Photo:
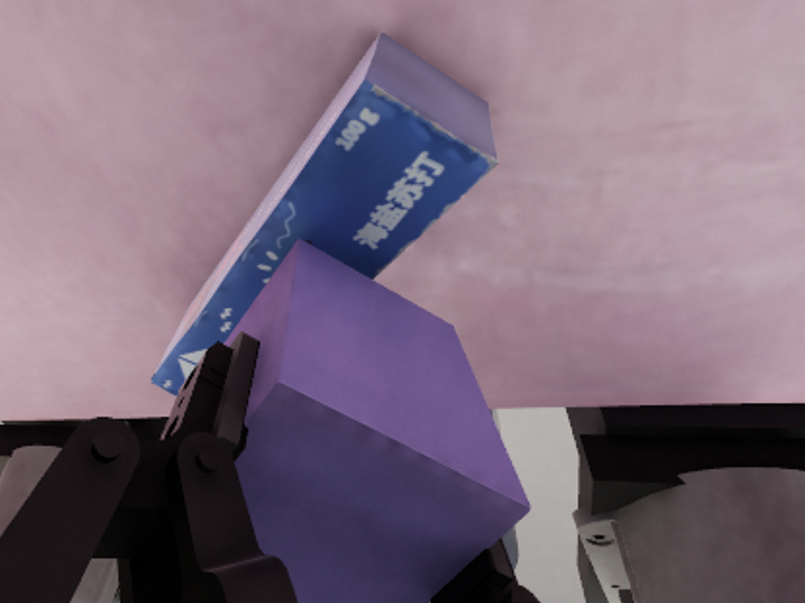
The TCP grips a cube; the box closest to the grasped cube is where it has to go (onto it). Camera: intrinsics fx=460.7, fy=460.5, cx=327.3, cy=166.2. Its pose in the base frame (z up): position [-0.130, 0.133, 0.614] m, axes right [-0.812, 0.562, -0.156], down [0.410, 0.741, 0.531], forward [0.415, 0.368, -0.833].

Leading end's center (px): [327, 348]
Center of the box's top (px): [275, 304]
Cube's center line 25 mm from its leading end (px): [327, 398]
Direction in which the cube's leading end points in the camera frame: [-0.01, -0.30, 0.95]
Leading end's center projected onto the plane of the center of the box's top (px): [333, 314]
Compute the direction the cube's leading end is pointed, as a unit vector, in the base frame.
[0.28, 0.13, -0.95]
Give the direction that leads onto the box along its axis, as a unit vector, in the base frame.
[0.00, 0.00, -1.00]
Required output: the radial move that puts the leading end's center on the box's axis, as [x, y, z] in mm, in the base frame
[19.3, -15.3, 0.0]
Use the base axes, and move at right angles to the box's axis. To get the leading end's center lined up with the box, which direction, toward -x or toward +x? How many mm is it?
19 mm +x
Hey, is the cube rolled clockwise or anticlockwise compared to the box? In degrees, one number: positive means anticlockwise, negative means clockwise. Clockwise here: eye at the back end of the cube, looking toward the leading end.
-1
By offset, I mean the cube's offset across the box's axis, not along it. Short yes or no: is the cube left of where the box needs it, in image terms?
No
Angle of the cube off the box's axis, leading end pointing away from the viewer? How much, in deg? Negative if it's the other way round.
17
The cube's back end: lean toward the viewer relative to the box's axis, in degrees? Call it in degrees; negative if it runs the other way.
17
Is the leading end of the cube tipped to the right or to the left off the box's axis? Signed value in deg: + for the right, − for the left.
-6
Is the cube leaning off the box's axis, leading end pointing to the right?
No
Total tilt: 18 deg
